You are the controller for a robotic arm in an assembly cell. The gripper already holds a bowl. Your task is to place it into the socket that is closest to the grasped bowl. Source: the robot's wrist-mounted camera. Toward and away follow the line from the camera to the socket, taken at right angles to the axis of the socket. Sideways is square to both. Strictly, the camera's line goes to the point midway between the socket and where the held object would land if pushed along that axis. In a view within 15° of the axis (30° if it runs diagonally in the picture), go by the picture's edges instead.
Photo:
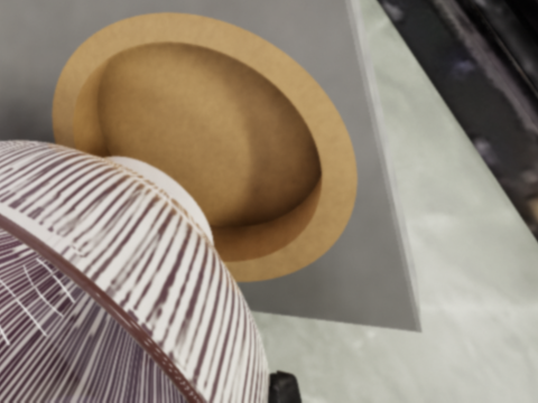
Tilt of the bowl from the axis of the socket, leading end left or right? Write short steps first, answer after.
Leading end at (143, 218)
50 mm back along its center line: (45, 348)
If it were straight, that would be at (61, 352)
The difference has a component of 15.8 px left
At about 4.15 px/mm, that's 15.8 / 4.15 = 3.8 mm
Its rear end leans asin(3.8 / 50) = 4° that way, so its leading end points right
Answer: Right
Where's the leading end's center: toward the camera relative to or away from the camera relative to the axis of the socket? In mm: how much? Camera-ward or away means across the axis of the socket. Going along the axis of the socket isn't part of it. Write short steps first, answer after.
Leading end at (143, 218), socket at (182, 161)
Gap along the axis ≈ 2.9 mm
Pushed straight in, it lands at (146, 212)
Its miss has a component of 62.9 px away from the camera
Scale that way ≈ 2.3 px/mm
Offset = 62.9 / 2.3 = 27.3 mm
Answer: Away, 27.3 mm
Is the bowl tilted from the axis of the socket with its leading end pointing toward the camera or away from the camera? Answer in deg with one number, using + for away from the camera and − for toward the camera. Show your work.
Leading end at (143, 218)
50 mm back along its center line: (45, 348)
If it were straight, that would be at (61, 352)
The difference has a component of 7.9 px away from the camera
At about 1.96 px/mm, that's 7.9 / 1.96 = 4.0 mm
Its rear end leans asin(4.0 / 50) = 5° that way, so its leading end points toward the camera
Answer: -5
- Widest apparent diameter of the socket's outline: 264 px
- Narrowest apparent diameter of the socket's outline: 200 px
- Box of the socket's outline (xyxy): [73, 41, 321, 261]
